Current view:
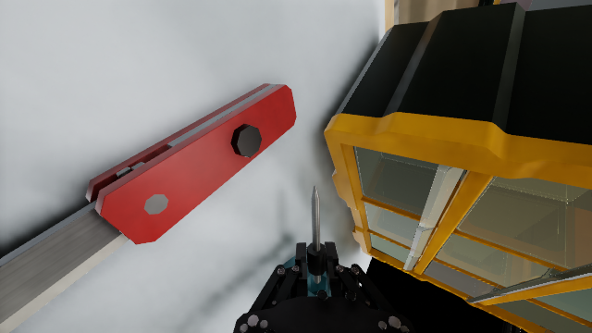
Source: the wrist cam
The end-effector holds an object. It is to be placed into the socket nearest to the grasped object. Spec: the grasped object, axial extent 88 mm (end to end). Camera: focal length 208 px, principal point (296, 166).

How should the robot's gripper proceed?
Tilt the object's tail end 9° toward the camera, pivoting on its leading end. Then slide it straight in.

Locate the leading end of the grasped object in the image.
(317, 282)

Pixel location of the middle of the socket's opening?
(316, 283)

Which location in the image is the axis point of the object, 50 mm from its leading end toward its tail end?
(316, 232)

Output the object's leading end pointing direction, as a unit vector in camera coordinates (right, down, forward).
[0.05, 0.93, 0.36]

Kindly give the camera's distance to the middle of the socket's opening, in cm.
19.7 cm

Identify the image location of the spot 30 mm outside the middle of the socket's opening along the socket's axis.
(316, 260)

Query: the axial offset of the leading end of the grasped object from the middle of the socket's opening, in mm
2 mm

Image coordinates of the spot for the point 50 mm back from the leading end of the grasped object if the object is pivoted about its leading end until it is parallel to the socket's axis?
(317, 239)

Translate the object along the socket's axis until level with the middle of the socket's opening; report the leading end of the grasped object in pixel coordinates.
(317, 283)
